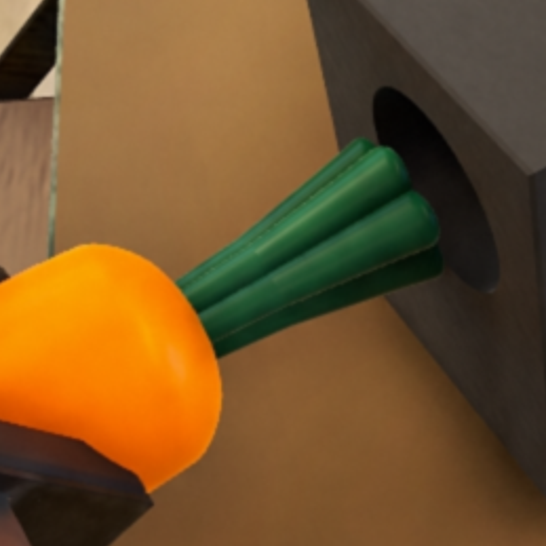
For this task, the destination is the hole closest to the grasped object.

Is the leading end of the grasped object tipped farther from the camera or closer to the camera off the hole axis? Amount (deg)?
1° farther

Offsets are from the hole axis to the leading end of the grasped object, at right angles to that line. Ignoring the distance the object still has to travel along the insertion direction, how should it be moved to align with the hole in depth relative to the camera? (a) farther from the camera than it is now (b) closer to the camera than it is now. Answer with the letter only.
a

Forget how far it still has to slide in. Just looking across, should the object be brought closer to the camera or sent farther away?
farther away
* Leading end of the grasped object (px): [410, 200]
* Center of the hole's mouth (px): [434, 190]
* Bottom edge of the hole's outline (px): [490, 292]
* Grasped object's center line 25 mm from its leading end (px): [239, 296]
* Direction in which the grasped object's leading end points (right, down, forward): [0.85, -0.47, 0.24]
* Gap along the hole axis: 4.0 mm
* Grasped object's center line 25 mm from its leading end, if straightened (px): [238, 294]
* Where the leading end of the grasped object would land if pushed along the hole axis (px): [436, 185]
